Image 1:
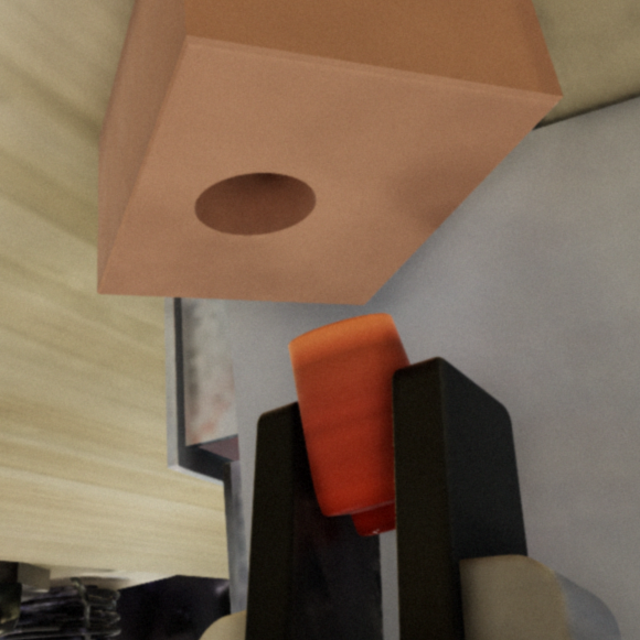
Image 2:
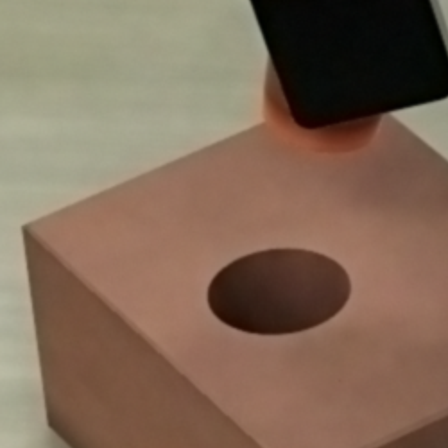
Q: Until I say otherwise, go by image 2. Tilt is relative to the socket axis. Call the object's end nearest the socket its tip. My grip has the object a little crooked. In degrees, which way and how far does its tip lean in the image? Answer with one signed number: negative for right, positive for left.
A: 14.8°

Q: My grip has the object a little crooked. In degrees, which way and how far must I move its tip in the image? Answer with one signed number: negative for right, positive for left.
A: -14.8°

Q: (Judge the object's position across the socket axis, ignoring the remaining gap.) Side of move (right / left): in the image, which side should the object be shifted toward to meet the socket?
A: Left

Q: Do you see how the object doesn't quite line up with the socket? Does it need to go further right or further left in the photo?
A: It needs to go further left.

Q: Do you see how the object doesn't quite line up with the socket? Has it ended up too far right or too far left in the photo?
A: It's ended up too far right.

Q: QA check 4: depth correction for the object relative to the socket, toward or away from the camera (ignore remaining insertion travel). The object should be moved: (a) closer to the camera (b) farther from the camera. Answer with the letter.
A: a

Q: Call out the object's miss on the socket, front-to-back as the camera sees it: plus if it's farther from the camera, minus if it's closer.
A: +7.3 mm
